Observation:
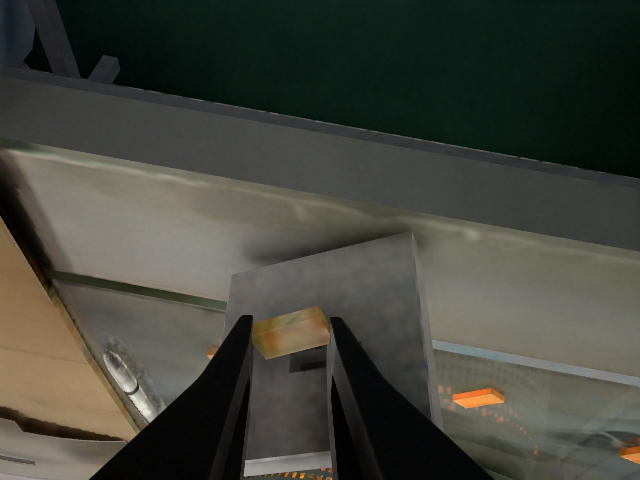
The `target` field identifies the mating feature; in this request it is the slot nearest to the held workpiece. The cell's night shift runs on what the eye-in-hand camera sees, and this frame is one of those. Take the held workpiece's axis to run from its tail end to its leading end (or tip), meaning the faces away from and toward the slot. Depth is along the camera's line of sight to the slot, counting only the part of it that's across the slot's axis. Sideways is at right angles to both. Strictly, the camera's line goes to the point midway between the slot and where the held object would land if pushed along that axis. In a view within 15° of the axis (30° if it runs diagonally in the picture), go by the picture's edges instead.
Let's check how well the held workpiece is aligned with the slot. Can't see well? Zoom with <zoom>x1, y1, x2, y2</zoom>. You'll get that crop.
<zoom>240, 280, 410, 450</zoom>
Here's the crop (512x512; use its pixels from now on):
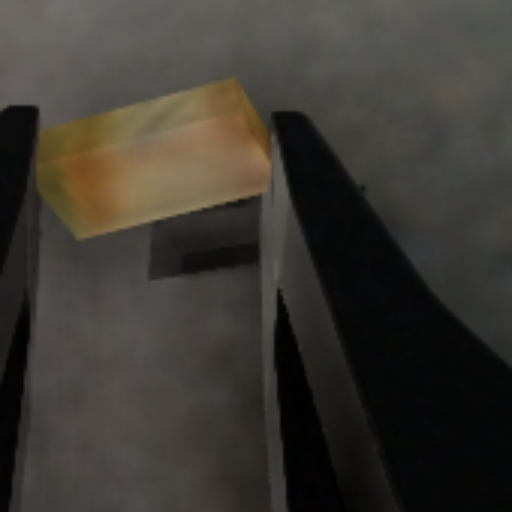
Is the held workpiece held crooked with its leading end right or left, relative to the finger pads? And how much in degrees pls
Right, 23°
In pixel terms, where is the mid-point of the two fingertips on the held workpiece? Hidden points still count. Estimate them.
[153, 160]
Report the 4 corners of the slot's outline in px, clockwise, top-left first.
[151, 223], [365, 184], [367, 243], [148, 281]
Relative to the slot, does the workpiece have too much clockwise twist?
No.
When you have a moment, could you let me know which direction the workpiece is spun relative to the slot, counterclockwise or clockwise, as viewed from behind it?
Counterclockwise
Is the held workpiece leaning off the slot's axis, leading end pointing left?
Yes
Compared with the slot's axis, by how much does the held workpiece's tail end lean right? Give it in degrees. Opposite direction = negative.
5
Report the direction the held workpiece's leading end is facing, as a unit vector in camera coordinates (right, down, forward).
[0.33, 0.64, 0.69]
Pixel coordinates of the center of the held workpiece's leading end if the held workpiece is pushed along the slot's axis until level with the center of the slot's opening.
[232, 255]
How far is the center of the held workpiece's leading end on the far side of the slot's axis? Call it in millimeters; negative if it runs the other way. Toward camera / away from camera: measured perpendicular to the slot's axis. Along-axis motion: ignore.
0.0
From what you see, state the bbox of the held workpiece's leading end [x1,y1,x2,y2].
[78, 154, 284, 240]
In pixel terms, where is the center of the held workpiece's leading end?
[179, 197]
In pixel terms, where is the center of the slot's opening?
[255, 233]
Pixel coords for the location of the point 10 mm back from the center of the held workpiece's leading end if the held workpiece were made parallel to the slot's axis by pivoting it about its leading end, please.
[129, 143]
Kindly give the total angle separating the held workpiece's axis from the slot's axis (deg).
5°
